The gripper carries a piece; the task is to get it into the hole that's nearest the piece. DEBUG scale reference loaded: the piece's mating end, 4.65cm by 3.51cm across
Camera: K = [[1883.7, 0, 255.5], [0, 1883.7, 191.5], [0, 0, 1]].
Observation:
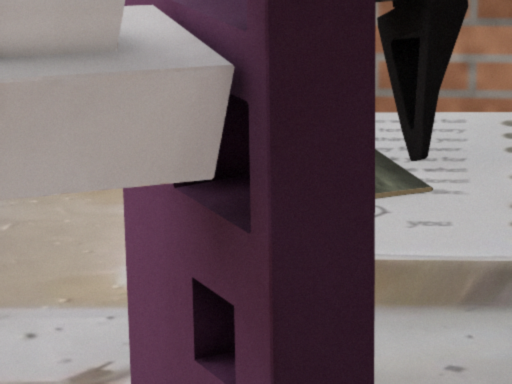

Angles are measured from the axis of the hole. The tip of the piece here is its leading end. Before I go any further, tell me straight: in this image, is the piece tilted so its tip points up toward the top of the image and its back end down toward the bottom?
No

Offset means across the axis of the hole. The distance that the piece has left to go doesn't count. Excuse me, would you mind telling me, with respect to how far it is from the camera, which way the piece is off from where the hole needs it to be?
Too near the camera

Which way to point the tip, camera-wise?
Toward the camera.

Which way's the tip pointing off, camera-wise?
Away from the camera.

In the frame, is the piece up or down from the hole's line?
It's up from the line in the frame.

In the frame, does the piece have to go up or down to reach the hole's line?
It has to go down in the frame.

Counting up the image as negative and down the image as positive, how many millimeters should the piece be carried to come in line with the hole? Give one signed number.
+17.2 mm

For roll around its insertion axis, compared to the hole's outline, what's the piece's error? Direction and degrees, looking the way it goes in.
Clockwise 11.1°
